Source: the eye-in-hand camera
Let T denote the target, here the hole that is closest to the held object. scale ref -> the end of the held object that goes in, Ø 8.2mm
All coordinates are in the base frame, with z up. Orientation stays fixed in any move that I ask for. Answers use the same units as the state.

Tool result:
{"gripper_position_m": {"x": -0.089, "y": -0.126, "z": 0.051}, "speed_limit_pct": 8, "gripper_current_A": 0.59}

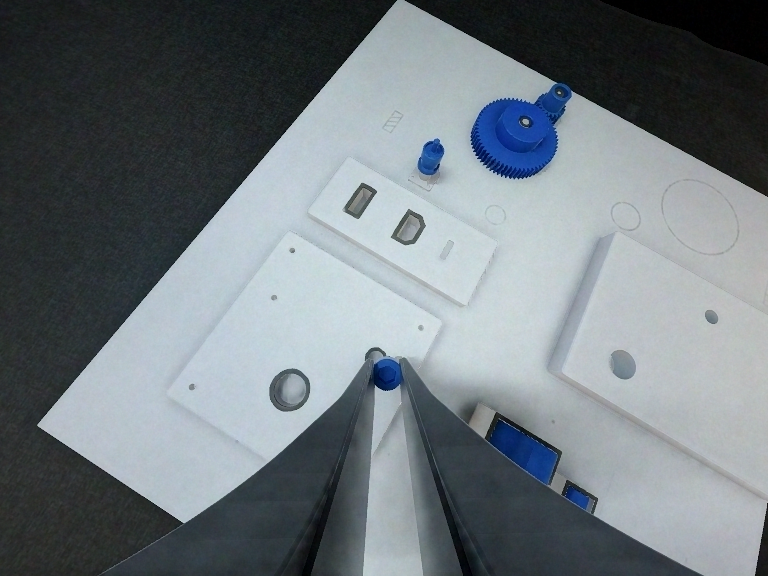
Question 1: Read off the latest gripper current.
0.59 A
